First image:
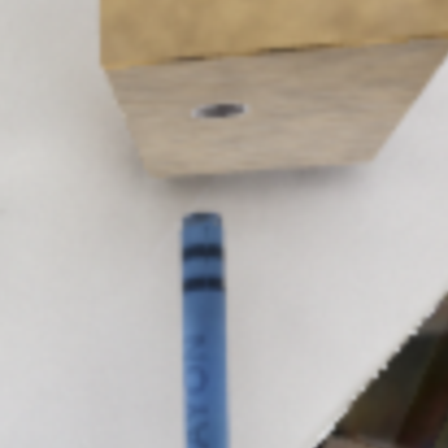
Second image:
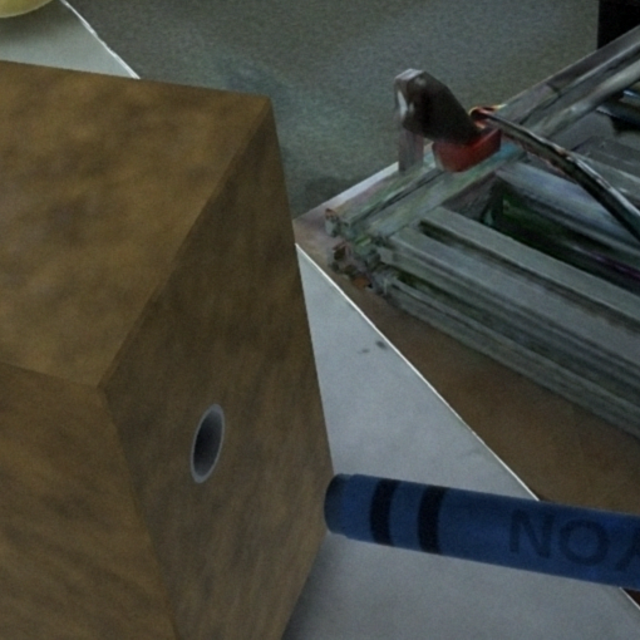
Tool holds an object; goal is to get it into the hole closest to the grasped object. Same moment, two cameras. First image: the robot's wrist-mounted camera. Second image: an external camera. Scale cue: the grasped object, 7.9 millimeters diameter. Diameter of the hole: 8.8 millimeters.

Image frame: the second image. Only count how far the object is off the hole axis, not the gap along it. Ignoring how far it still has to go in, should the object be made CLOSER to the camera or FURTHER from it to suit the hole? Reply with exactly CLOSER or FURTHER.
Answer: FURTHER
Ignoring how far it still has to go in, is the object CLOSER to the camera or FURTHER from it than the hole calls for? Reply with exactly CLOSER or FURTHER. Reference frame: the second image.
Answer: CLOSER
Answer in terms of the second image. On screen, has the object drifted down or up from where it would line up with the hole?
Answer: Down
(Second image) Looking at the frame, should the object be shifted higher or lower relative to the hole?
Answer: Higher
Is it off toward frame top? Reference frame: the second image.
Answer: No
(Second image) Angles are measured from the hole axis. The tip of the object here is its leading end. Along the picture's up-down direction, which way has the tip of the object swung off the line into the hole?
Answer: Downward
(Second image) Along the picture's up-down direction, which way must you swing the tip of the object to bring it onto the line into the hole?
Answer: Upward
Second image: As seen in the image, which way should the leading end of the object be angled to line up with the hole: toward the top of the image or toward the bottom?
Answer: top
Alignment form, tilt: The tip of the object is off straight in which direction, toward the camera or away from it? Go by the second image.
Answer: The tip is off straight by 8.0° away from the camera.
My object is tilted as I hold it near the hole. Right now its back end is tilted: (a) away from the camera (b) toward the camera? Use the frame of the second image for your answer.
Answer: b
